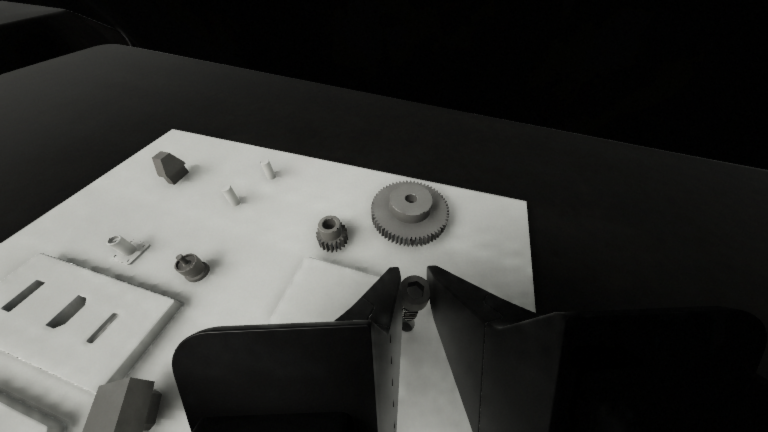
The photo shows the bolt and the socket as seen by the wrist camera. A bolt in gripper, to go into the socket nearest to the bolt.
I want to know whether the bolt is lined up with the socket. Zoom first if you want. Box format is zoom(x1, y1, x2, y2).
zoom(350, 280, 450, 380)
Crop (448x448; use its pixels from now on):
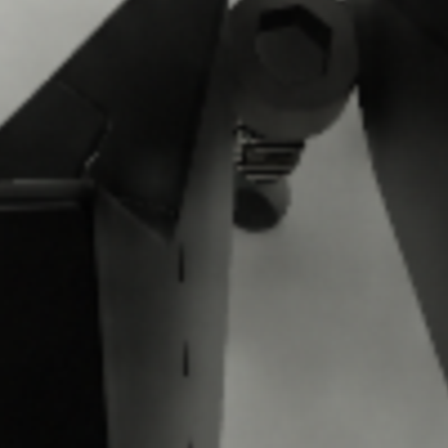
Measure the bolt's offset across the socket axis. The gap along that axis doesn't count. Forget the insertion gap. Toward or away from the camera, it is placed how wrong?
Too much toward the camera
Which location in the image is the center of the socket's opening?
(254, 192)
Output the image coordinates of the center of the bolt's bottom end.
(264, 144)
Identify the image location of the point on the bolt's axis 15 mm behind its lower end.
(278, 95)
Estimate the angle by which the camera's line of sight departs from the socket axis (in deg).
17 degrees
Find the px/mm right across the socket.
8.1
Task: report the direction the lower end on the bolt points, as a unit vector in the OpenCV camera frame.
[-0.01, 0.63, 0.78]
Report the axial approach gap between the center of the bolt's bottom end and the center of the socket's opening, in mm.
22.4 mm
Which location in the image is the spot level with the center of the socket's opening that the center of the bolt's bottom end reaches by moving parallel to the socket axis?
(249, 204)
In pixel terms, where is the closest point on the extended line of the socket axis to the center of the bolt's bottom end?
(269, 131)
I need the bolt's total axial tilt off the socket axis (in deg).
1 degree
